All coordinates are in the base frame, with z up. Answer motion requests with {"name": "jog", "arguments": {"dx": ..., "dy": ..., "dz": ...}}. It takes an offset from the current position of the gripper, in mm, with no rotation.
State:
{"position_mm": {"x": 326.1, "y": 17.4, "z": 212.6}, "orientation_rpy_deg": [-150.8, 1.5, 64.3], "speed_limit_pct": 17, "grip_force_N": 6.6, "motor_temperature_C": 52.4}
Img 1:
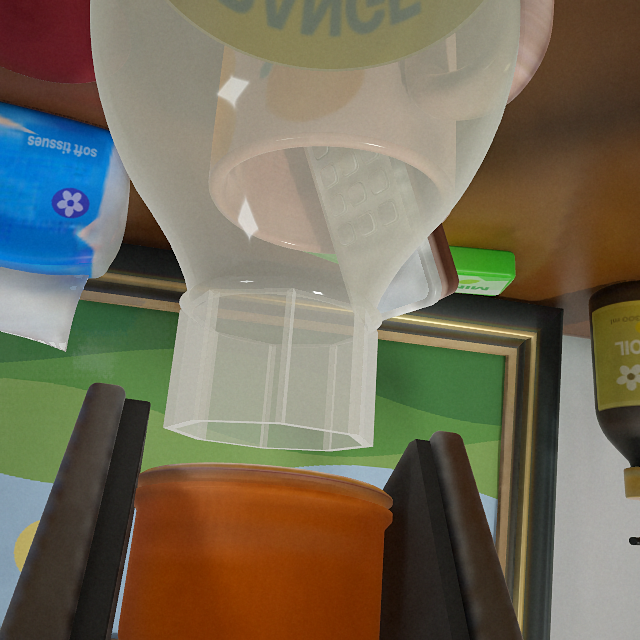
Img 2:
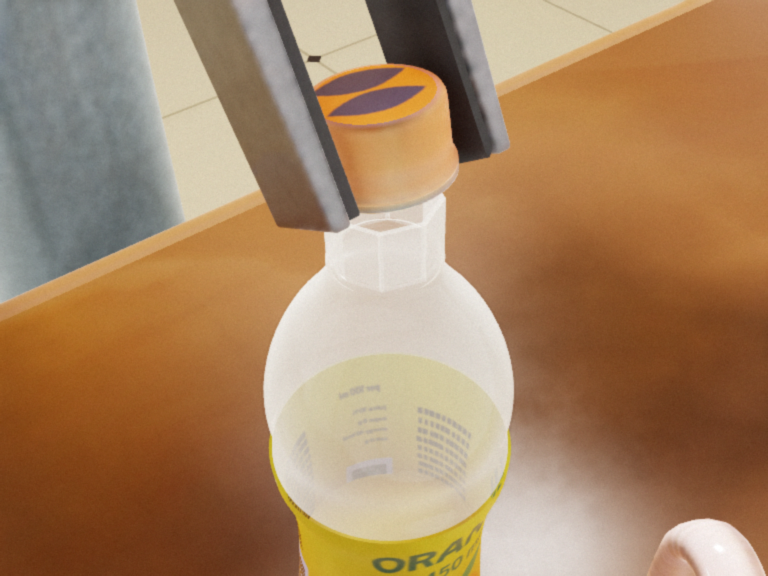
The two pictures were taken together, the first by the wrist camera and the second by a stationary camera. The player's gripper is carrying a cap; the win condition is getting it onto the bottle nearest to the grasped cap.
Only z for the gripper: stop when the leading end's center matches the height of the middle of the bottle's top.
{"name": "jog", "arguments": {"dx": 0.0, "dy": 0.0, "dz": -6.7}}
